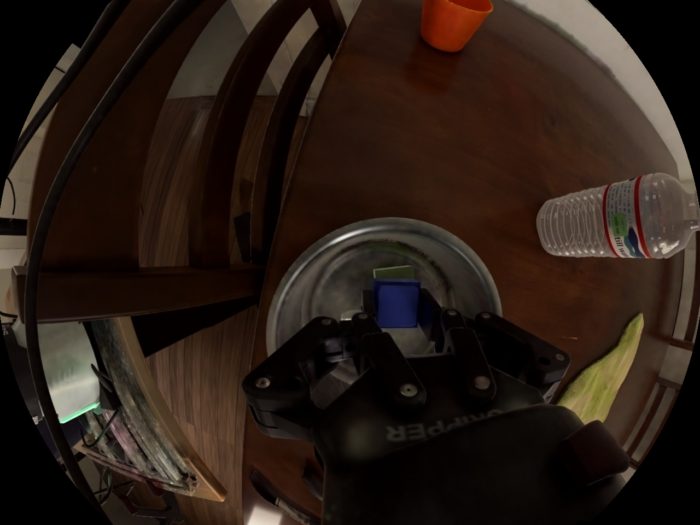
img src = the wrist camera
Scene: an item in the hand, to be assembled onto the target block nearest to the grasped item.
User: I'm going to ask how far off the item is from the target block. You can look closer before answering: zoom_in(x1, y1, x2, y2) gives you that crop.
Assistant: zoom_in(330, 230, 450, 350)
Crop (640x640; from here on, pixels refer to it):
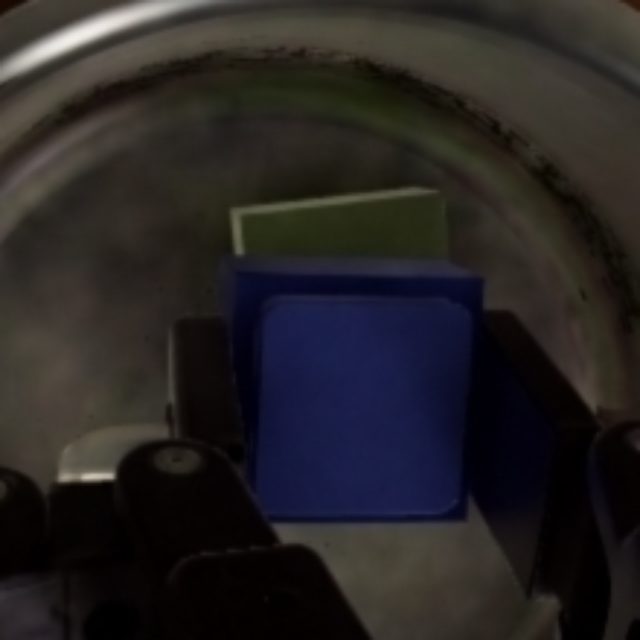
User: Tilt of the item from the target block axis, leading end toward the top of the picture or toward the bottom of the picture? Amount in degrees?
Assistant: 0 degrees
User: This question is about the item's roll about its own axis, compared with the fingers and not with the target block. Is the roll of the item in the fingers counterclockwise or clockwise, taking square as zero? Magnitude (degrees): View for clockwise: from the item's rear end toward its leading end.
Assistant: Clockwise, 1 degree
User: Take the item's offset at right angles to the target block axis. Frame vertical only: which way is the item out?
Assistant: Toward the bottom
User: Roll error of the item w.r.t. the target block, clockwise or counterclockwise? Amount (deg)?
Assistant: Clockwise, 8 degrees
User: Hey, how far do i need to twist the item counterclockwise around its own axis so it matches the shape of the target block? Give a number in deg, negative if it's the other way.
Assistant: 8
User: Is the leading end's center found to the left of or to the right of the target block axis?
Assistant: Left
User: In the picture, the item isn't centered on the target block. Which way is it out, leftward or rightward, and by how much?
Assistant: Leftward, 6.3 mm
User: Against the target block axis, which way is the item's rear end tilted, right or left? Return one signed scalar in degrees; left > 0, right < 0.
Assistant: -2
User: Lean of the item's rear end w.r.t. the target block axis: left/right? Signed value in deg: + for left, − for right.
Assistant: -2
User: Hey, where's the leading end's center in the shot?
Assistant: [328, 371]
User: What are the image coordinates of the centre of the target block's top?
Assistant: [353, 307]
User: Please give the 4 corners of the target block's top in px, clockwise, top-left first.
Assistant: [238, 214], [445, 190], [461, 397], [258, 423]
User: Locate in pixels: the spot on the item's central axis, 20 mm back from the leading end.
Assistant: [358, 403]
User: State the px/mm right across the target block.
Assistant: 6.5
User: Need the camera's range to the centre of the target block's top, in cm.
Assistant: 19.8 cm
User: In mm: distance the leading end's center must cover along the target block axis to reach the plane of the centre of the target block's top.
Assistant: Unclear from nearly end-on: roughly 10 to 31 mm. A look from the side would help.
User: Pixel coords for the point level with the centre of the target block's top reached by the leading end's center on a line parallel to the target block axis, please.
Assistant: [311, 349]
